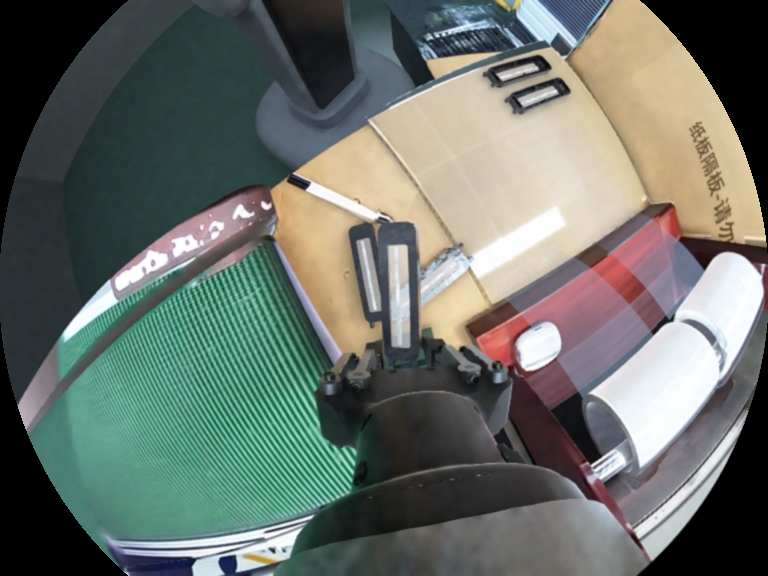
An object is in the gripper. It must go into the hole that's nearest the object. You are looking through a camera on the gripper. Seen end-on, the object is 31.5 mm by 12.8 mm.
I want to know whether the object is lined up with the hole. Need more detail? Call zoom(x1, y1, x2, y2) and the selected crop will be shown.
zoom(270, 230, 480, 440)
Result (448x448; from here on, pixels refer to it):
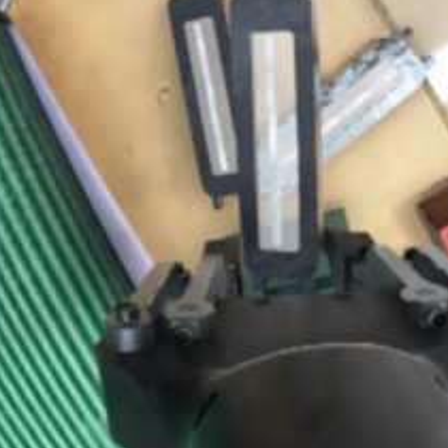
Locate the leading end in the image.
(284, 288)
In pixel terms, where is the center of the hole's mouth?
(298, 288)
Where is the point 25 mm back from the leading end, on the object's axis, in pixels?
(282, 232)
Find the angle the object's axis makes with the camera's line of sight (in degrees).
65
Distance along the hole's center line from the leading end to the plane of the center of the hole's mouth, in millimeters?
3.9 mm
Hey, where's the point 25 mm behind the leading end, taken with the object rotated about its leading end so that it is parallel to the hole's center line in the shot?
(268, 234)
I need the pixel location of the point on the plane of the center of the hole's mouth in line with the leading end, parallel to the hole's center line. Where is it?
(286, 296)
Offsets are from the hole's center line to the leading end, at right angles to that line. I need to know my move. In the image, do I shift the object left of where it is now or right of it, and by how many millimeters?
Right of it, 5.5 mm
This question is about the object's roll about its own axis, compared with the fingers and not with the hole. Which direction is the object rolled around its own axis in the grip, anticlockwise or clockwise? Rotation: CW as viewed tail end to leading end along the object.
clockwise
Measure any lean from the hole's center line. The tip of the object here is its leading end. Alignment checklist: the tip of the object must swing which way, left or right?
right
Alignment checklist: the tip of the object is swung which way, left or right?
left
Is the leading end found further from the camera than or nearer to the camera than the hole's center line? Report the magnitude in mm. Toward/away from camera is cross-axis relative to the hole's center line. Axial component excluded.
Hard to tell from this view: somewhere between 7.0 mm nearer and 3.0 mm further. I'd look again from closer, or from another side.
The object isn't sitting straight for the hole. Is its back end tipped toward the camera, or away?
Toward
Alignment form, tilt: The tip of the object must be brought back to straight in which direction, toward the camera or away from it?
The tip must be brought back 2° toward the camera.
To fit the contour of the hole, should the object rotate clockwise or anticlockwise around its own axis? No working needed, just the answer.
anticlockwise
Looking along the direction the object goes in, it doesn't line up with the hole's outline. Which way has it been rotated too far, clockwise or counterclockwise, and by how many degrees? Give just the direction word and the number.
clockwise 11
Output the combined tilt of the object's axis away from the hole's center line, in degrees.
14
